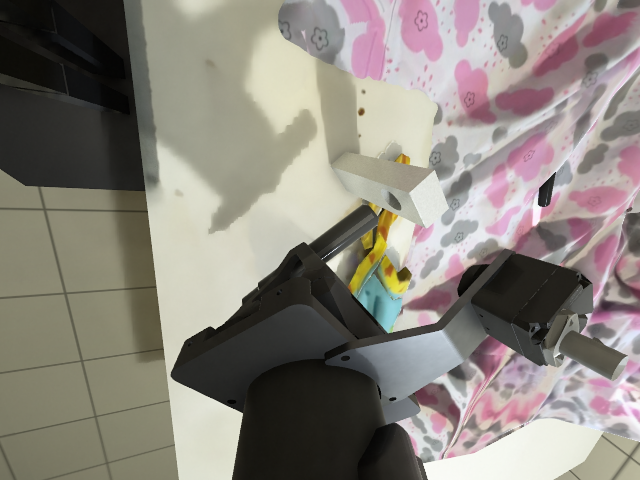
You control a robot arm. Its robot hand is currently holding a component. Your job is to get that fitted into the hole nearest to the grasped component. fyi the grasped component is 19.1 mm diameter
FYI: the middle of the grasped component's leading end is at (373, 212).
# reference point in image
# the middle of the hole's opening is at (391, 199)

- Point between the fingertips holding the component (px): (307, 257)
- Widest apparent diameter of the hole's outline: 28 px
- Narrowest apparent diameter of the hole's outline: 10 px
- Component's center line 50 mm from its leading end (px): (318, 252)
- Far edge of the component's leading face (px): (372, 213)
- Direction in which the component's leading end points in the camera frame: [0.80, -0.60, -0.11]
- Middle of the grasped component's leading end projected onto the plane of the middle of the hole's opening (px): (389, 197)
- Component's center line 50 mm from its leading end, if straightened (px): (322, 257)
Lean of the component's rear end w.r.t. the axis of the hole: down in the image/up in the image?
Up
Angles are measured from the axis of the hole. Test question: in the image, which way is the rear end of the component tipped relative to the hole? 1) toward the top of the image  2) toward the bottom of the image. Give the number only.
1
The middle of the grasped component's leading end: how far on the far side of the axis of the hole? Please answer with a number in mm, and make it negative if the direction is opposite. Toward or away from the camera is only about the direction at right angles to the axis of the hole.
-1.1
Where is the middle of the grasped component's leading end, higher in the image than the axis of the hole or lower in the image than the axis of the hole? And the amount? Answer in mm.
Higher, 2.1 mm
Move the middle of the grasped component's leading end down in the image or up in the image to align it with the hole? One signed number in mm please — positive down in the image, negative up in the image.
2.1
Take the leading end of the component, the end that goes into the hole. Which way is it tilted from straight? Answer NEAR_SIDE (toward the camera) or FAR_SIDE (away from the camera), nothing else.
NEAR_SIDE
